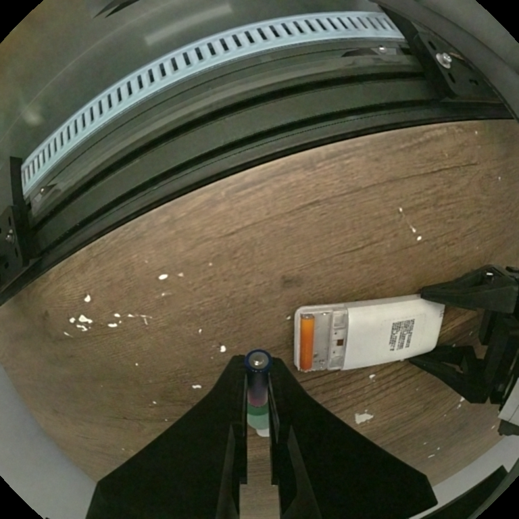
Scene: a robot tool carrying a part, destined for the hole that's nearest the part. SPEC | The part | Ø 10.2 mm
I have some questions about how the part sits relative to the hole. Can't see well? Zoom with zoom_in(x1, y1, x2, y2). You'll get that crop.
zoom_in(220, 350, 320, 450)
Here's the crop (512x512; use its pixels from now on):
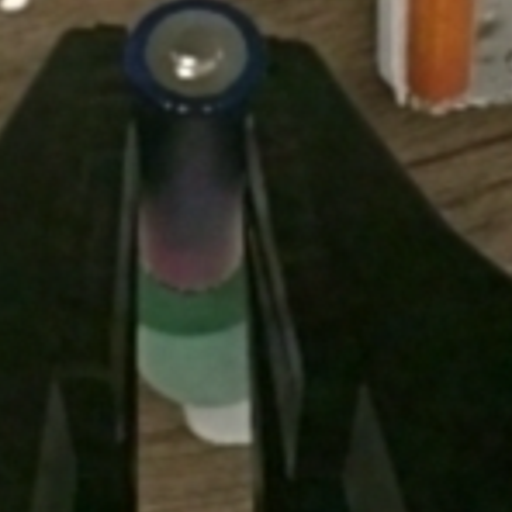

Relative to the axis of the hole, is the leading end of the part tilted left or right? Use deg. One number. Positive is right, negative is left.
-5

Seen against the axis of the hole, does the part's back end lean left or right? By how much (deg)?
right, 5°

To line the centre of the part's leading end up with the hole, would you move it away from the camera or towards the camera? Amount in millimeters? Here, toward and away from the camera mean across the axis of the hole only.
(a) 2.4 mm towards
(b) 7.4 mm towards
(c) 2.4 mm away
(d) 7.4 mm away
d

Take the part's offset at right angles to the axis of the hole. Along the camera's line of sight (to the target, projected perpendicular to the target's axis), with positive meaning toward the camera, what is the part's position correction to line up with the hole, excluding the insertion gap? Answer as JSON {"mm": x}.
{"mm": -7.4}

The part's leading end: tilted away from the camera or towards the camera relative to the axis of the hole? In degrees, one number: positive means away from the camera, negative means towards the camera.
3

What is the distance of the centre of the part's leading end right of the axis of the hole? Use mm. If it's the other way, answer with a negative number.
0.1

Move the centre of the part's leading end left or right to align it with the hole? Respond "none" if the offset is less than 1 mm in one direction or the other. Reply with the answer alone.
none
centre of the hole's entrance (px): (191, 248)
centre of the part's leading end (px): (191, 246)
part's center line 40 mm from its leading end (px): (195, 73)
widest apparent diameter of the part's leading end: 101 px
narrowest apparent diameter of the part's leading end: 89 px
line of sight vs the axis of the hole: 22°
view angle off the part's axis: 19°
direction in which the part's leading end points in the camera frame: [-0.01, 0.80, 0.60]
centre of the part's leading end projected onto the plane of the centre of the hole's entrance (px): (205, 303)
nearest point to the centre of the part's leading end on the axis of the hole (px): (176, 185)
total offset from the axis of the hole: 7.4 mm
